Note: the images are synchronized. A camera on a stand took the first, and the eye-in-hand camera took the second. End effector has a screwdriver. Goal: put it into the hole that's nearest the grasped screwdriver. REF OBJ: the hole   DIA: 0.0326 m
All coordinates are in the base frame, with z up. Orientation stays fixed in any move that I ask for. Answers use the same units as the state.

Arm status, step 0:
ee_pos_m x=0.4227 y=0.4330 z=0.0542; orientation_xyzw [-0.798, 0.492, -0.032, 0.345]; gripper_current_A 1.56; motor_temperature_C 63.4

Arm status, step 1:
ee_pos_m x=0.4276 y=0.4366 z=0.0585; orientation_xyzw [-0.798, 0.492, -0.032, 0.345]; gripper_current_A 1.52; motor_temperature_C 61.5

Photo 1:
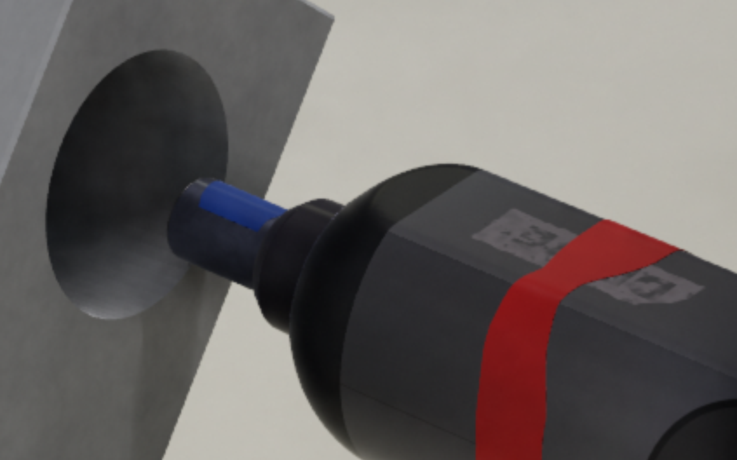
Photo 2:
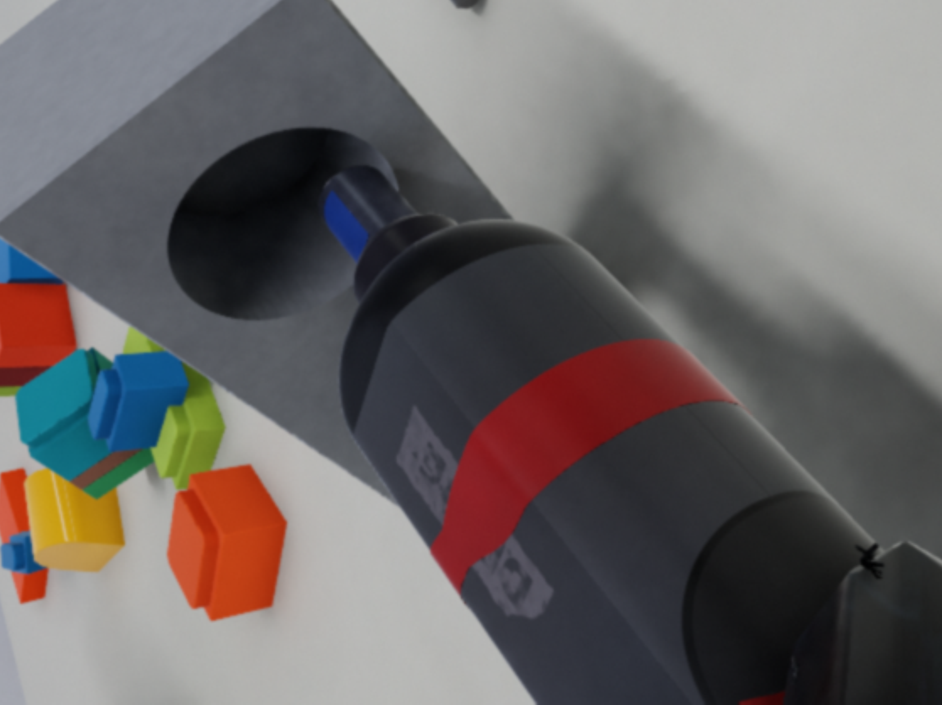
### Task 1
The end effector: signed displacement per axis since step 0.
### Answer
x=0.0049 y=0.0036 z=0.0043
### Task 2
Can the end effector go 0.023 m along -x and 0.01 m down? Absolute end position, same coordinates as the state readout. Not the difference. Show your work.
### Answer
Now at x=0.4276 y=0.4366 z=0.0585
Move by x=-0.0230 y=0.0000 z=-0.0100
x: 0.4276 - 0.0230 = 0.4046
y: 0.4366 + 0.0000 = 0.4366
z: 0.0585 - 0.0100 = 0.0485
Answer: x=0.4046 y=0.4366 z=0.0485
